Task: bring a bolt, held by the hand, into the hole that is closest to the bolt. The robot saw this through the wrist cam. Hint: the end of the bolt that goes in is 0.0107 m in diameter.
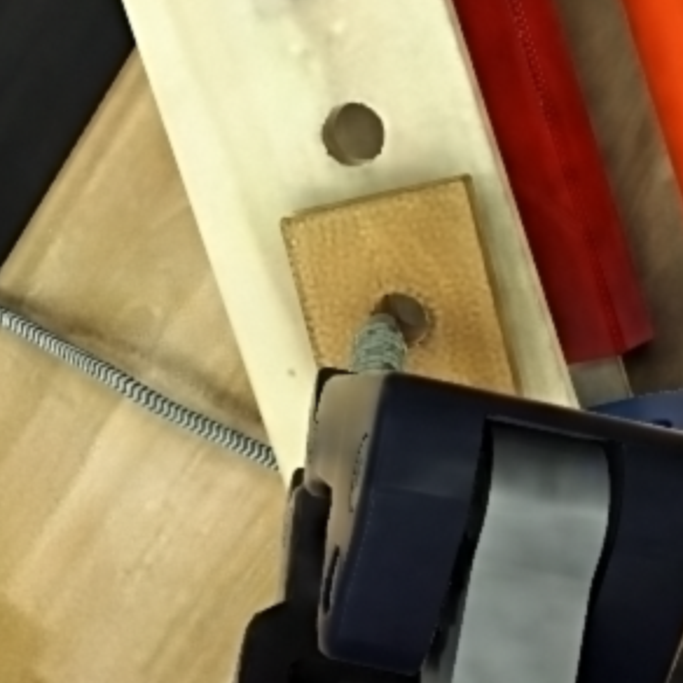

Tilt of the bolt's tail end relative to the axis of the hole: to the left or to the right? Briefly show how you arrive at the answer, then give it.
Leading end at (382, 327)
10 mm back along its center line: (379, 353)
If it were straight, that would be at (370, 342)
The difference has a component of 8.1 px to the right
At about 4.95 px/mm, that's 8.1 / 4.95 = 1.6 mm
Its tail end leans asin(1.6 / 10) = 9° that way, so its leading end points to the left
Answer: right
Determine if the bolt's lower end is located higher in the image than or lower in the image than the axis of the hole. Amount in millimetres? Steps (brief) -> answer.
Leading end at (382, 327), hole at (398, 322)
Gap along the axis ≈ 7.5 mm
Pushed straight in, it lands at (390, 318)
Its miss has a component of 3.4 px toward the top of the picture
Scale that way ≈ 4.54 px/mm
Offset = 3.4 / 4.54 = 0.7 mm
Answer: higher, 0.7 mm
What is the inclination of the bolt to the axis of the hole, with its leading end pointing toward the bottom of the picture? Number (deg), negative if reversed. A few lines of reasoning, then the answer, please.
Leading end at (382, 327)
10 mm back along its center line: (379, 353)
If it were straight, that would be at (370, 342)
The difference has a component of 10.9 px toward the bottom of the picture
At about 4.85 px/mm, that's 10.9 / 4.85 = 2.2 mm
Its tail end leans asin(2.2 / 10) = 13° that way, so its leading end points toward the top of the picture
Answer: -13
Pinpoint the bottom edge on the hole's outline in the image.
(398, 349)
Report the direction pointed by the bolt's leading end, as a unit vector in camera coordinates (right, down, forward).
[0.13, -0.39, 0.91]
